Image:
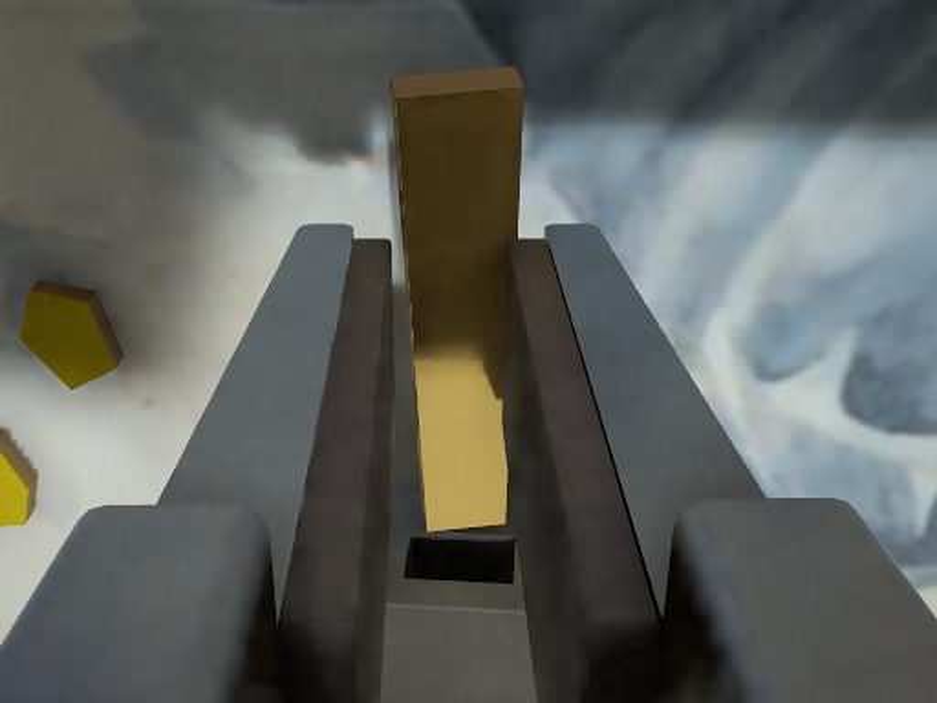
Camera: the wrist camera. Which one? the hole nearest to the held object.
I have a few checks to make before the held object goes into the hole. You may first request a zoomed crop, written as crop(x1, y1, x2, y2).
crop(270, 230, 650, 610)
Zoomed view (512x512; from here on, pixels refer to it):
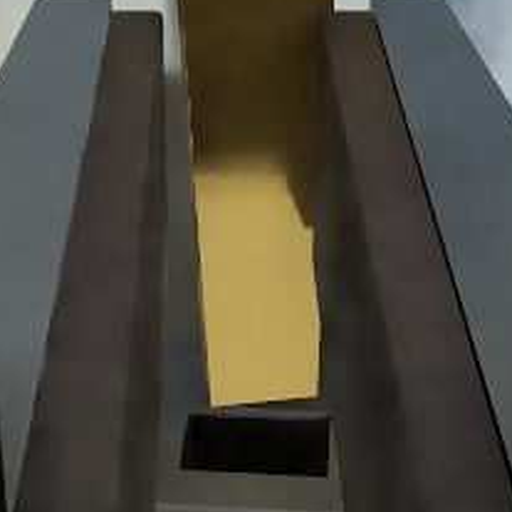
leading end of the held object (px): (260, 384)
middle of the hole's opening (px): (256, 440)
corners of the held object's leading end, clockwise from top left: (204, 374), (307, 360), (317, 395), (211, 410)
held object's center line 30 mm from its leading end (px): (256, 46)

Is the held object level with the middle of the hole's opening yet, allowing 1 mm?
yes
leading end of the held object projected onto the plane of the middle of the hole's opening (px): (260, 390)
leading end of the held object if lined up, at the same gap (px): (255, 435)

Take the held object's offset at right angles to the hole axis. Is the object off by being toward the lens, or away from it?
Away from the lens, 4.4 mm.

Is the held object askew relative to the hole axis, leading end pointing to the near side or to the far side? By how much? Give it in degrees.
near side, 8°

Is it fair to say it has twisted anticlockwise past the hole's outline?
Yes

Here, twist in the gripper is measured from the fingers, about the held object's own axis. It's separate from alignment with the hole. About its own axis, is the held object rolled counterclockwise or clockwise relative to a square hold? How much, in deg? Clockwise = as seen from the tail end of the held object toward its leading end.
counterclockwise, 8°

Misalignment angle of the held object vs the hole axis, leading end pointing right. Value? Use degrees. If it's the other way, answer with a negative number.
-1

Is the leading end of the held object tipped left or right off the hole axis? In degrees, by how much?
left, 1°
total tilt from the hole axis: 8°
